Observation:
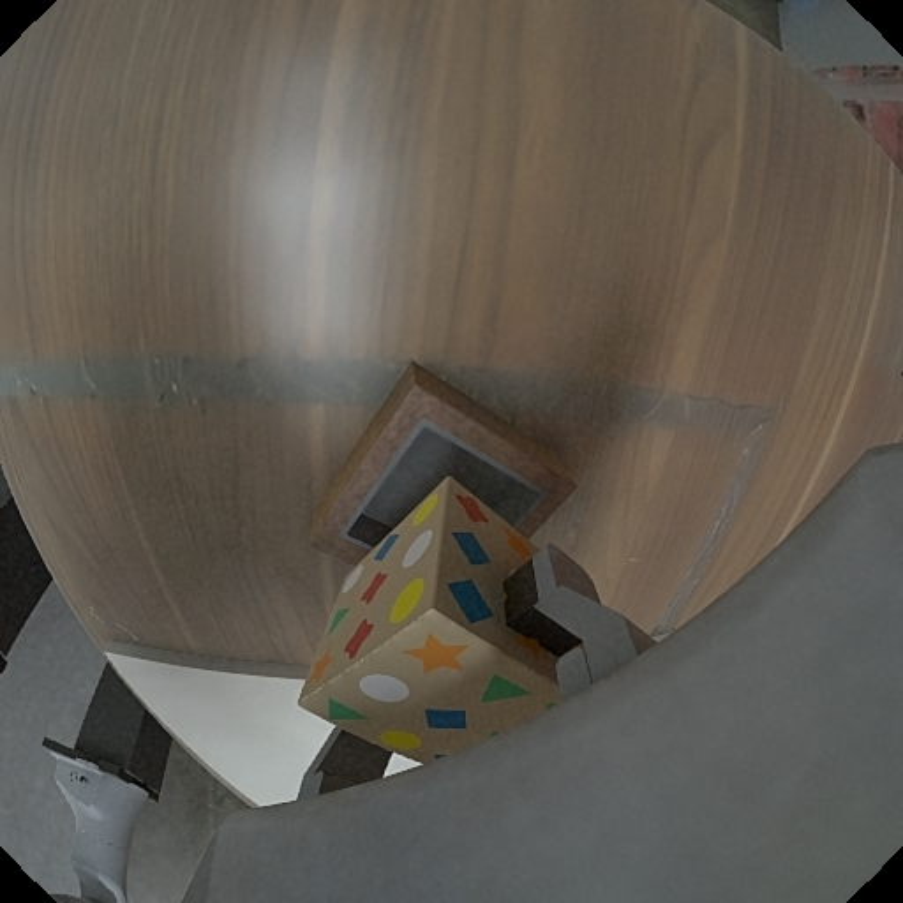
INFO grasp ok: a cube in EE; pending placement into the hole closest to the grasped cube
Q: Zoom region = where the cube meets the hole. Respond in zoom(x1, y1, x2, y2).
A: zoom(220, 380, 670, 830)
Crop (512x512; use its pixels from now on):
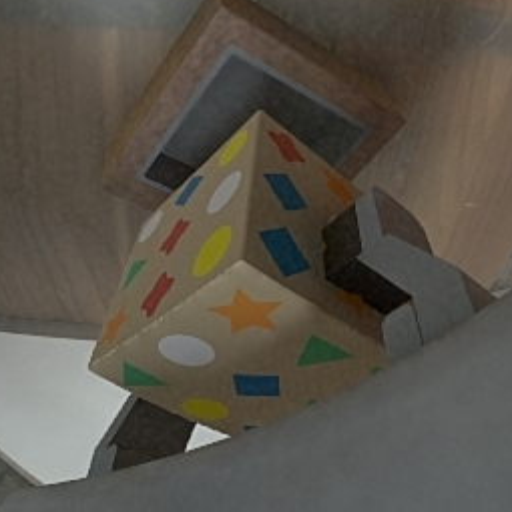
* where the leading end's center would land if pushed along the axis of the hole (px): (255, 157)

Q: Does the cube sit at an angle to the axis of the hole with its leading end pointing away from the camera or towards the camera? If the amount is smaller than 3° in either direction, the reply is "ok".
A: away

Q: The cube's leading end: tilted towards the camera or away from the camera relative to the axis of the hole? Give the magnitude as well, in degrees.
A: away, 7°
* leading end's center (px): (268, 224)
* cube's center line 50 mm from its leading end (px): (258, 370)
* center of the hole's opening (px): (254, 155)
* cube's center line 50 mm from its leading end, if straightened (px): (298, 378)
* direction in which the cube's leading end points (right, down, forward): [0.05, -0.39, 0.92]

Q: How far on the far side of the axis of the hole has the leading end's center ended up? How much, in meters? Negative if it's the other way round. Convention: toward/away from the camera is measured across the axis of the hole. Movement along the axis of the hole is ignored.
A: 0.0011

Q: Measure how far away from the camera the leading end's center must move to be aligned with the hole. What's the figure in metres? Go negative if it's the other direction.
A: -0.0011

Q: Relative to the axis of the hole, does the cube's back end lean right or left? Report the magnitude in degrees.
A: left, 9°

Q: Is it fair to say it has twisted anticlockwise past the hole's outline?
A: No

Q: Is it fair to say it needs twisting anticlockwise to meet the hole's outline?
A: Yes
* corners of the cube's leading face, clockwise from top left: (142, 222), (260, 107), (398, 219), (273, 307)
